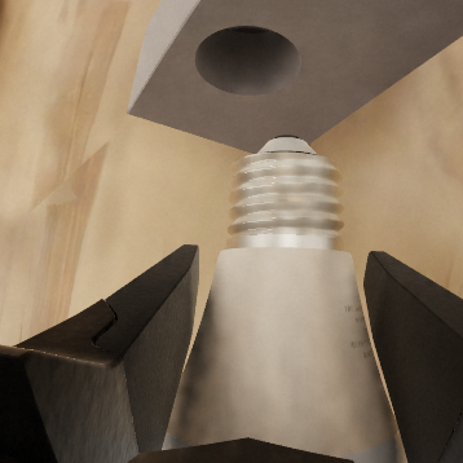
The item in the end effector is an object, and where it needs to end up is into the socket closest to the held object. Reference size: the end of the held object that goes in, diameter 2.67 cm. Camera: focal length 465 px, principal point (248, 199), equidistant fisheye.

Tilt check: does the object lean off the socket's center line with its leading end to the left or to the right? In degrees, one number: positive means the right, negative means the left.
0

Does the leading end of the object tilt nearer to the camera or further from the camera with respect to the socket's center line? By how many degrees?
Nearer, 12 degrees
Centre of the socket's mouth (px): (247, 63)
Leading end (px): (287, 138)
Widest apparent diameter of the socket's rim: 106 px
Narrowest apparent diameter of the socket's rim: 69 px
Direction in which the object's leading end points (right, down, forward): [0.03, -0.98, 0.21]
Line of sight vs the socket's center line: 49 degrees
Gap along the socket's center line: 23.7 mm
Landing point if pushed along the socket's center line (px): (287, 63)
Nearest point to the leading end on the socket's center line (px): (243, 138)
